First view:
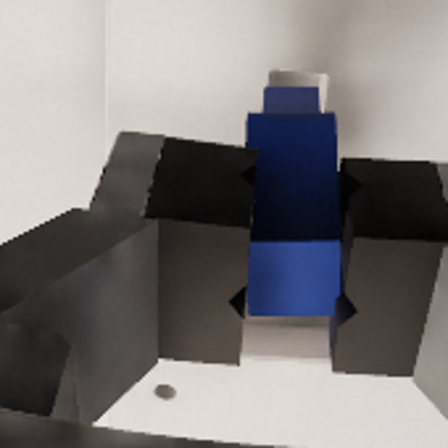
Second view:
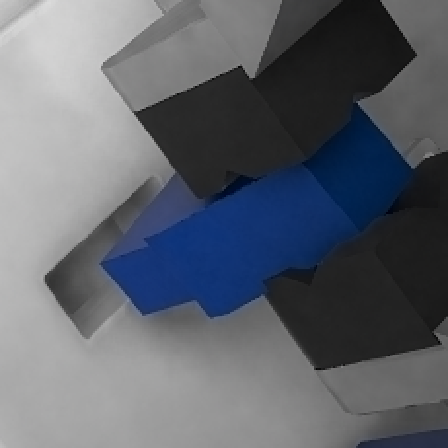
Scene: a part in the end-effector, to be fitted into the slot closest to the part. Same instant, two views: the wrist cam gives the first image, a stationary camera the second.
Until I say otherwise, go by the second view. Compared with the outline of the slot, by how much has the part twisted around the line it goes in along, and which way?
Anticlockwise, 5.4°.
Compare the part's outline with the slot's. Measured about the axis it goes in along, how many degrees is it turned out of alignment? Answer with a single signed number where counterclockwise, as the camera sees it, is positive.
+5.4 degrees
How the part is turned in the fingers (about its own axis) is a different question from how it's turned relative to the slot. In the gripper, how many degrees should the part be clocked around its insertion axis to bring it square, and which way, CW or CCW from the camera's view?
6.3° CW
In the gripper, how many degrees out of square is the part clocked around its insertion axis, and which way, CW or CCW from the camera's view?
6.3° CCW
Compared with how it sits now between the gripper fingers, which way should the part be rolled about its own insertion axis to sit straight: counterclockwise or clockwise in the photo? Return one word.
clockwise
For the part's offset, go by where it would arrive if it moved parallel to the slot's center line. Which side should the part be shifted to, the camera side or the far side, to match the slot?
The camera side, 1.4 mm.
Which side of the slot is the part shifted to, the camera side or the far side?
The far side, 1.4 mm.
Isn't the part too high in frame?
Yes
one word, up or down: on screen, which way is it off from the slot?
up
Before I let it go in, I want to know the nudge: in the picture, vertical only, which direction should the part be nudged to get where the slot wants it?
Down
